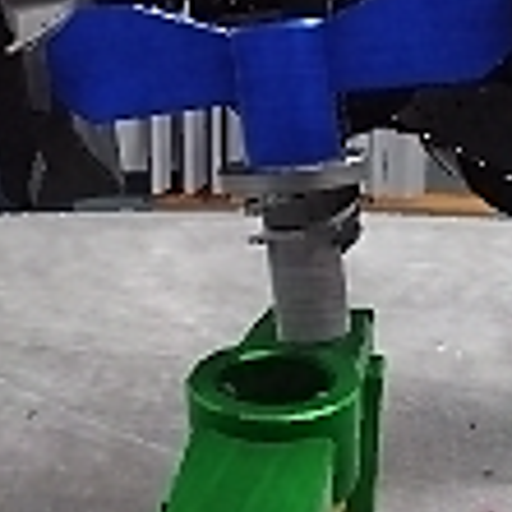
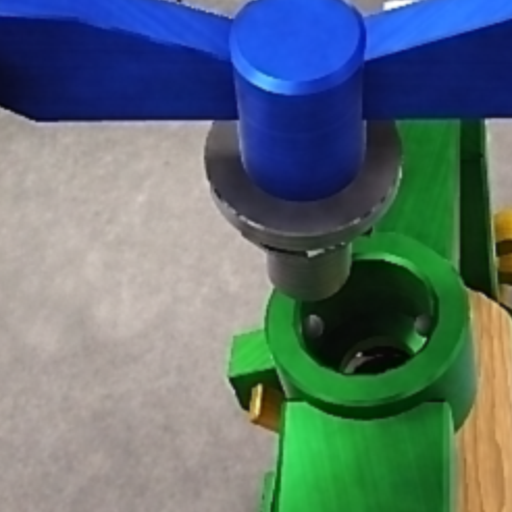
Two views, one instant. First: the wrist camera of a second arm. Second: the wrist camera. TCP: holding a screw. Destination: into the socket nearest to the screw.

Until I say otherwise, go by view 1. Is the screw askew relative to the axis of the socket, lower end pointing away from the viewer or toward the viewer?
toward
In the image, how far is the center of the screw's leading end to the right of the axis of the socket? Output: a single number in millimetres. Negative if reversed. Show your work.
Lower end at (315, 341), socket at (274, 376)
Gap along the axis ≈ 8.2 mm
Pushed straight in, it lands at (314, 385)
Its miss has a component of 40.1 px to the right
Scale that way ≈ 5.92 px/mm
Offset = 40.1 / 5.92 = 6.8 mm
Final answer: 6.8
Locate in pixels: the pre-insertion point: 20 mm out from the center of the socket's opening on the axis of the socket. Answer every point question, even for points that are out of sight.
(275, 266)
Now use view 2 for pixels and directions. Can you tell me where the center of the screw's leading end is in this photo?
(308, 268)
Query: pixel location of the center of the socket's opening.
(364, 311)
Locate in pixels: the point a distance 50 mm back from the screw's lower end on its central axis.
(298, 46)
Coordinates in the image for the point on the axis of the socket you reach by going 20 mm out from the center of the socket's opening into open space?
(345, 229)
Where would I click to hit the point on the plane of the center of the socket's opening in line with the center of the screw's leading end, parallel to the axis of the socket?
(317, 300)
